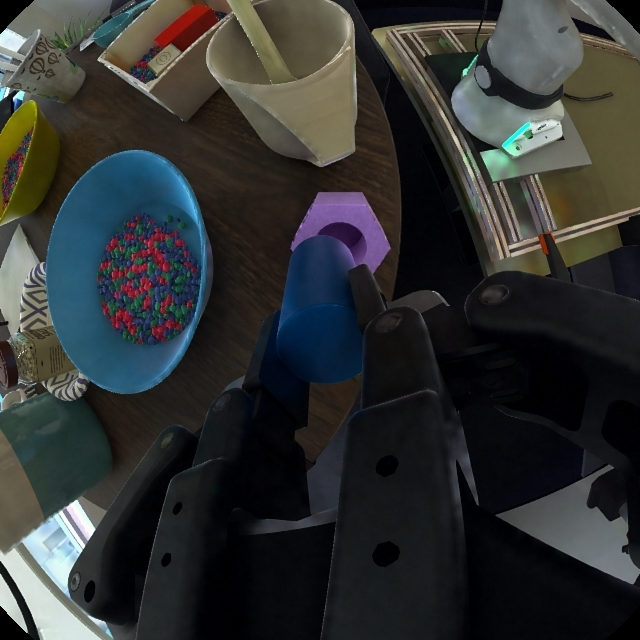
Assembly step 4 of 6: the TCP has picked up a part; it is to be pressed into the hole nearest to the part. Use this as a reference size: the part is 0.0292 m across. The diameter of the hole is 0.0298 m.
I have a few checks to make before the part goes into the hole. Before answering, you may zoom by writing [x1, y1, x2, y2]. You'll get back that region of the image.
[210, 170, 420, 380]
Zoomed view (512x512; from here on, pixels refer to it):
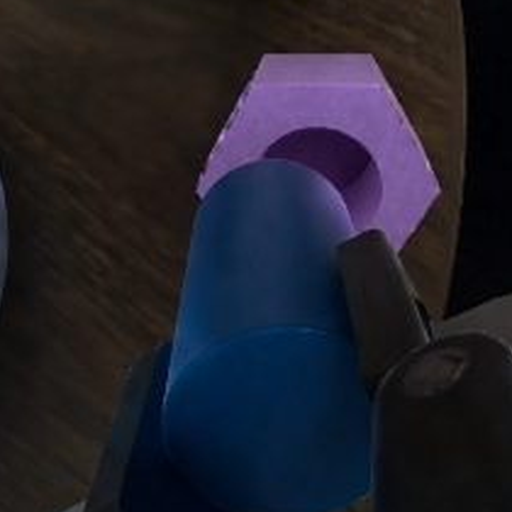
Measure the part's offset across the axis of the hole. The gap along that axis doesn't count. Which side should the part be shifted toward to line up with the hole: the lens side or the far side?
the far side
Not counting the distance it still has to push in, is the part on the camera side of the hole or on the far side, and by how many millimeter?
On the camera side, 2.7 mm.
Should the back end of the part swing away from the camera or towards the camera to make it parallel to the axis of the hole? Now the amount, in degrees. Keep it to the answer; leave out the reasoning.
1° away
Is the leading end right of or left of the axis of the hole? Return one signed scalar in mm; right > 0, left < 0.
-8.3
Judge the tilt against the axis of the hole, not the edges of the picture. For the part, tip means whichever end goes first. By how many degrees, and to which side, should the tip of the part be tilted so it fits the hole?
5° to the right
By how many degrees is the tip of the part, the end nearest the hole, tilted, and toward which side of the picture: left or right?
5° to the left
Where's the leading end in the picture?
(272, 232)
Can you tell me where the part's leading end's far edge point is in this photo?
(266, 301)
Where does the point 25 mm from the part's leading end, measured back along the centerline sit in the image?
(276, 295)
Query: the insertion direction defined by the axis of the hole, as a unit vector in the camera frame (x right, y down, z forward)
[0.07, -0.56, 0.82]
